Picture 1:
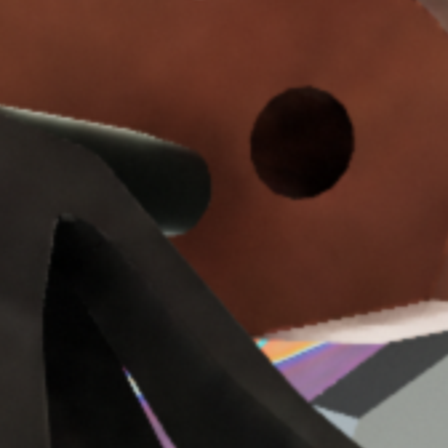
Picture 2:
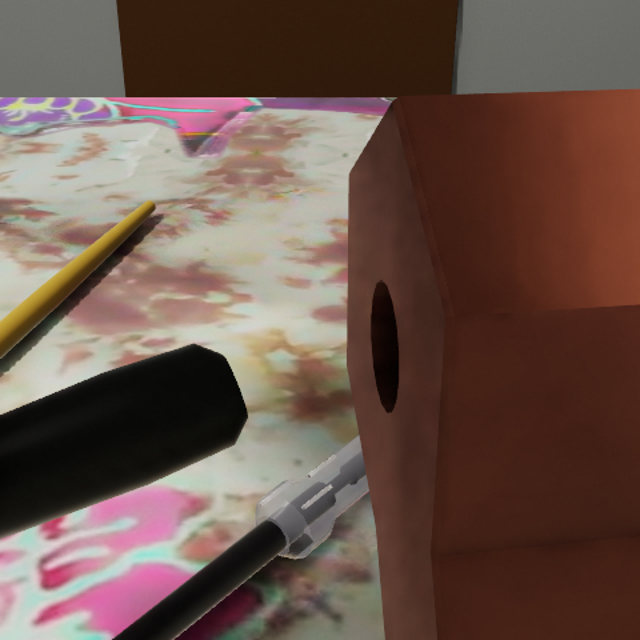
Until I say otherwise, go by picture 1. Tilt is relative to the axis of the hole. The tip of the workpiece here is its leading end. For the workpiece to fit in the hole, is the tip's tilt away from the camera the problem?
No
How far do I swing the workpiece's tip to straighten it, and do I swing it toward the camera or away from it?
17°, away from the camera
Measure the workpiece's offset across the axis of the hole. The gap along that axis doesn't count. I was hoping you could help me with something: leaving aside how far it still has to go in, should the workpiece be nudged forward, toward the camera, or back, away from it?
forward
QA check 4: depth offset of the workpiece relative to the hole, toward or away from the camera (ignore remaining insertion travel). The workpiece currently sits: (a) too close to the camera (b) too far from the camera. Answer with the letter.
b
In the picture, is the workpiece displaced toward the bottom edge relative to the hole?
Yes
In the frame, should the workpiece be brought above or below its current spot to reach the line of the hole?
Above
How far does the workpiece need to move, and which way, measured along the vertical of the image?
8.5 mm toward the top
